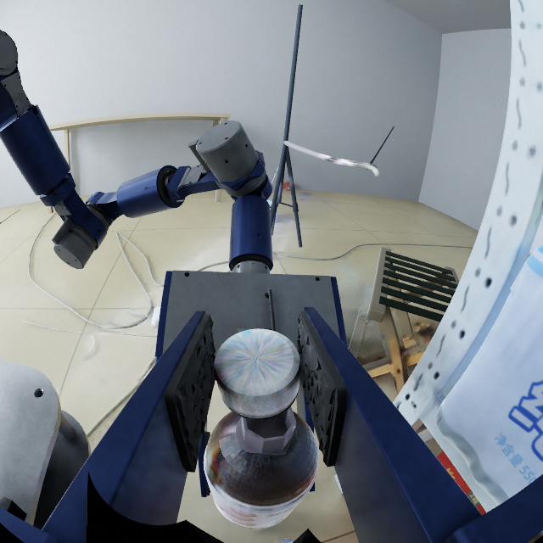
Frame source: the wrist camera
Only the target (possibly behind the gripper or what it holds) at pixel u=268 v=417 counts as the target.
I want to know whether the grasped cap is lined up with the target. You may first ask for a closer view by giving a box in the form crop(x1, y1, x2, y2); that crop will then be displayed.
crop(180, 330, 320, 470)
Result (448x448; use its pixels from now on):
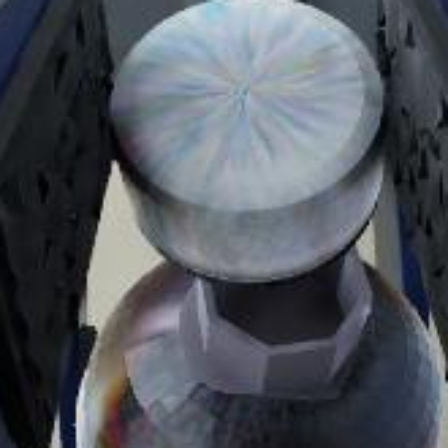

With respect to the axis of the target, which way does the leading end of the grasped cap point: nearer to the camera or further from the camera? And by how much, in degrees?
further, 7°

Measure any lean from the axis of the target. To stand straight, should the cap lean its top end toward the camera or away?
away

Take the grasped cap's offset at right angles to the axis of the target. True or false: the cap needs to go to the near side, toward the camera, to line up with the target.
False

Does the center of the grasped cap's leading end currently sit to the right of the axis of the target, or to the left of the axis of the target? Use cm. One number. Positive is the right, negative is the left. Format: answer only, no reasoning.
-0.63

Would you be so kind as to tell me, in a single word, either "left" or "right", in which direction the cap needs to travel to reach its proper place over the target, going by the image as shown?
right

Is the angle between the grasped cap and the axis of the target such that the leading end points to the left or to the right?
right
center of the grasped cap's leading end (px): [253, 175]
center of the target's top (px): [284, 280]
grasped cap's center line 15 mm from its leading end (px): [246, 107]
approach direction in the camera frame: [-0.10, 0.88, 0.47]
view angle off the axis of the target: 31°

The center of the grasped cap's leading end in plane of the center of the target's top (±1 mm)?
no
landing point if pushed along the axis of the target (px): [241, 282]
